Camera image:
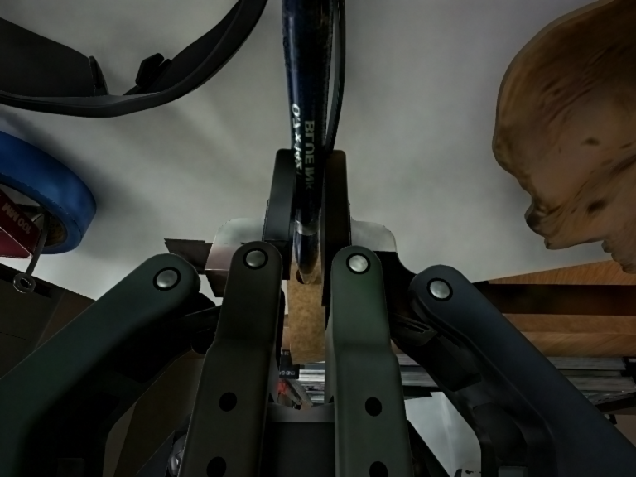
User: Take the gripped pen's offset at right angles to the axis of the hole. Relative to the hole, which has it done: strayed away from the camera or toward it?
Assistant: toward
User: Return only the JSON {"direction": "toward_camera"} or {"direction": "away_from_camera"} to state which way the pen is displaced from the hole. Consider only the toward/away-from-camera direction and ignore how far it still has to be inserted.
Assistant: {"direction": "toward_camera"}
